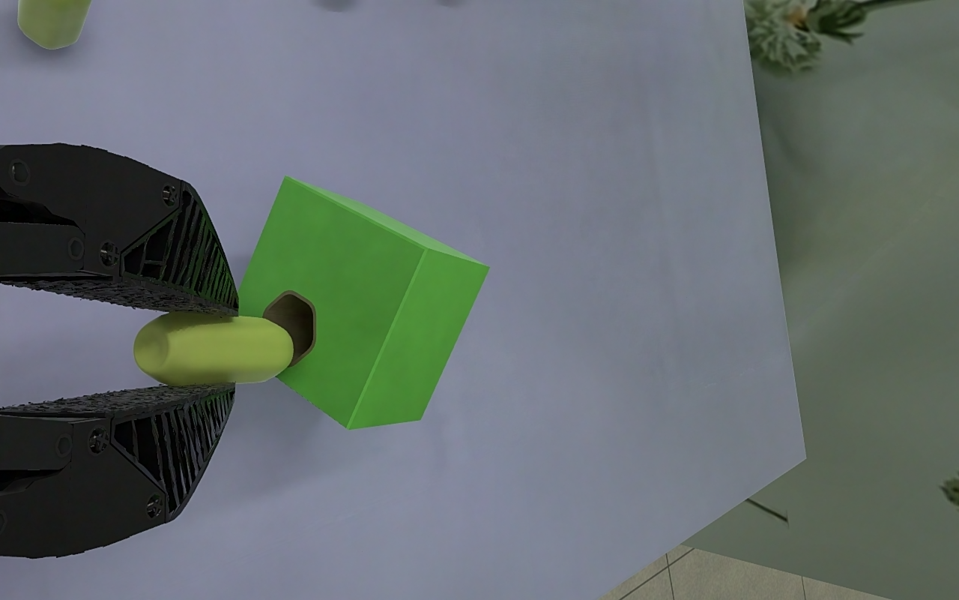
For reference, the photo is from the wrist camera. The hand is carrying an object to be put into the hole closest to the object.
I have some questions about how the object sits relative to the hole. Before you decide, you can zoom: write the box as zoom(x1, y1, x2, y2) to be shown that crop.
zoom(110, 210, 400, 500)
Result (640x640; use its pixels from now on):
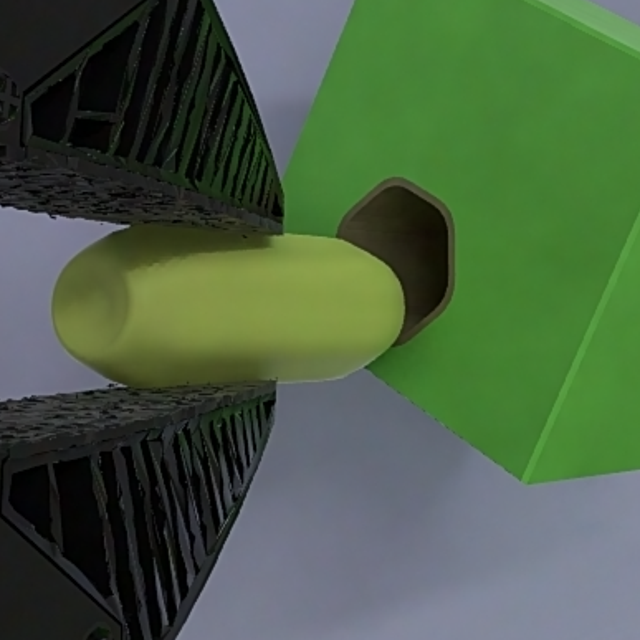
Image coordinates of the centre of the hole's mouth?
[393, 261]
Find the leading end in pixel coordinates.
[369, 309]
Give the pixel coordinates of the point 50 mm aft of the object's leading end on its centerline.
[106, 304]
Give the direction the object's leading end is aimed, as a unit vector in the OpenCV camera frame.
[0.34, 0.08, 0.94]
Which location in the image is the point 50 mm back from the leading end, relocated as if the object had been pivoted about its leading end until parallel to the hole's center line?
[71, 300]
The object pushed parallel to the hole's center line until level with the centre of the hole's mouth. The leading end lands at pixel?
[376, 309]
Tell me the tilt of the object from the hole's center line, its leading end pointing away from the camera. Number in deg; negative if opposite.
7
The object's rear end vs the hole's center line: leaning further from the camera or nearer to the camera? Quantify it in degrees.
Nearer, 7 degrees
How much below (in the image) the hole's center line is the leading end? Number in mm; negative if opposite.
7.4
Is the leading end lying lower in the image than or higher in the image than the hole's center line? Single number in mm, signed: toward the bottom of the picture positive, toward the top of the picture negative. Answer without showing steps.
7.4
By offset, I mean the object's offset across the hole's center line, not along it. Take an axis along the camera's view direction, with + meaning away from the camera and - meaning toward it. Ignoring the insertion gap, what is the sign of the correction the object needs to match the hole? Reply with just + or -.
-
